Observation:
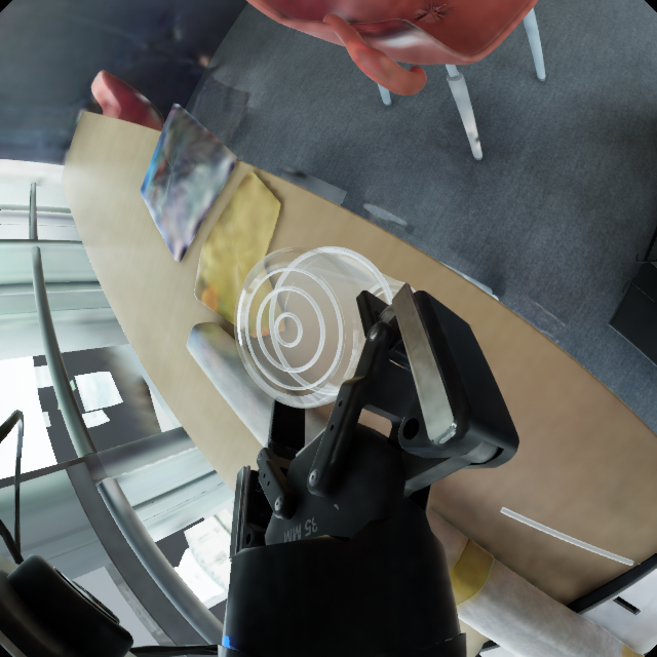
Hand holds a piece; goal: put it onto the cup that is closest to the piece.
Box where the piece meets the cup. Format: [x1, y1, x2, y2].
[140, 140, 460, 460]
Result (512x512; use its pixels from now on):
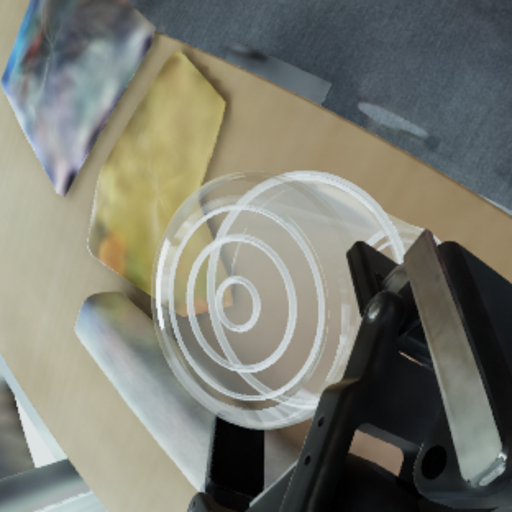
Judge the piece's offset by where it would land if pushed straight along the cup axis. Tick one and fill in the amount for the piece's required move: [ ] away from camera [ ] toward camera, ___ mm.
Toward camera, 11.0 mm
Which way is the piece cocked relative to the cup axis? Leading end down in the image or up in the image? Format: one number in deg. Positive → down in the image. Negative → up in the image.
-2
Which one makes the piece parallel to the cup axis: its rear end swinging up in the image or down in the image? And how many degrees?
2 degrees up
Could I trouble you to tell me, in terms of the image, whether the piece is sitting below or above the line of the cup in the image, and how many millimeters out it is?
Below, 1.8 mm
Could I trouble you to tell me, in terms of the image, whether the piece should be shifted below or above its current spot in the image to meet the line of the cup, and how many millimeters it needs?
Above, 1.8 mm
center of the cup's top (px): (294, 291)
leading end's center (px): (250, 301)
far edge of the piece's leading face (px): (164, 312)
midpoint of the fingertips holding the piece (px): (298, 330)
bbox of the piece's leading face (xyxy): [163, 171, 369, 426]
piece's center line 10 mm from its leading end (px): (233, 304)
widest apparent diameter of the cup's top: 238 px
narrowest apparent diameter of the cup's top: 201 px
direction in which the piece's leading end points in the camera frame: [0.53, -0.11, 0.84]
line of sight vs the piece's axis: 38 degrees
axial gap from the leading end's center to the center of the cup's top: 13.6 mm
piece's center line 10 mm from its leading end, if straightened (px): (233, 303)
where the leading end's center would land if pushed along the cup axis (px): (271, 298)
